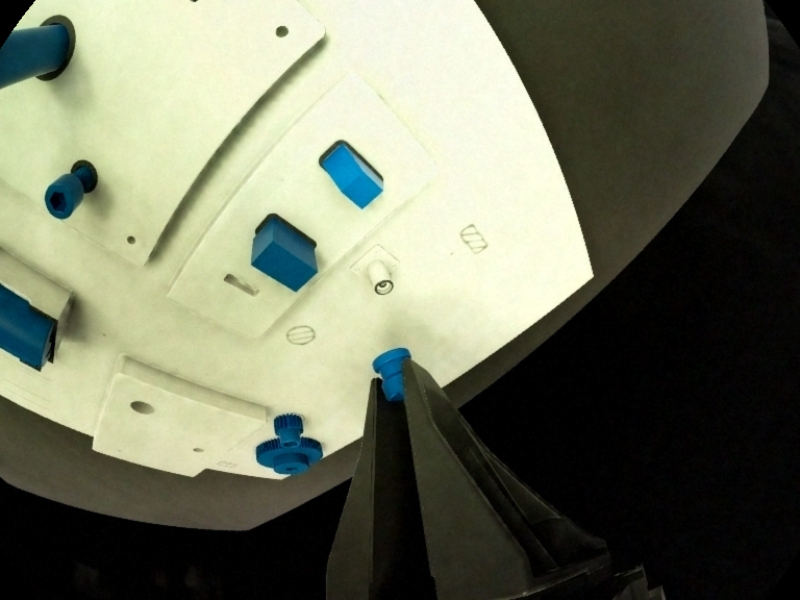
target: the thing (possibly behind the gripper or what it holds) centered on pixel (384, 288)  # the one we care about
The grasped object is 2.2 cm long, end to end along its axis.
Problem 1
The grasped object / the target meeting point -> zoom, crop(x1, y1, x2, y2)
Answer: crop(280, 260, 430, 410)
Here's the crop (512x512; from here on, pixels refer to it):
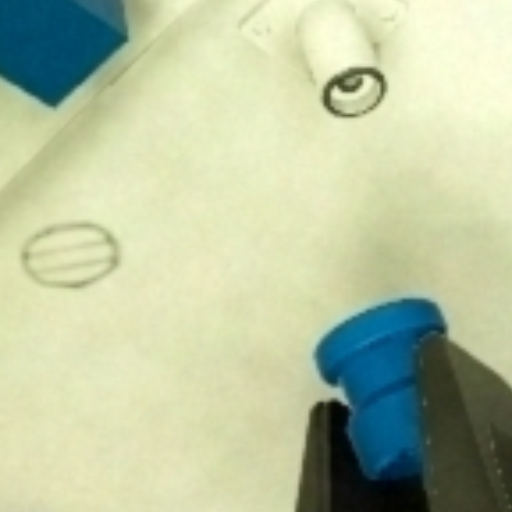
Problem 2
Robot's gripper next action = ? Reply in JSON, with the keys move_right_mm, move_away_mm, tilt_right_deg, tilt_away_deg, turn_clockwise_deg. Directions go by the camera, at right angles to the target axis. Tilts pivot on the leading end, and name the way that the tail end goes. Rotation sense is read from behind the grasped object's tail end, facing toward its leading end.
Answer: {"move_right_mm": 7.3, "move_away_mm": -1.8, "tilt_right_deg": -3, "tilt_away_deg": -15, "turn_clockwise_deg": 0}
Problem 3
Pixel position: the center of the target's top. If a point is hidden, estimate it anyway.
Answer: x=355, y=94
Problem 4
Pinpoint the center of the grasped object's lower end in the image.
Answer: x=374, y=329
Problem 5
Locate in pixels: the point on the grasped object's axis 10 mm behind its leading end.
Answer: x=409, y=413
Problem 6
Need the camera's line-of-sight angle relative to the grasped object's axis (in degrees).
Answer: 71.5°
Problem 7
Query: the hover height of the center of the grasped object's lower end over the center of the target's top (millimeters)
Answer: 32.6 mm
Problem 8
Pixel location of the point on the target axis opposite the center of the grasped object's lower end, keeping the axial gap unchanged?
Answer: x=435, y=297
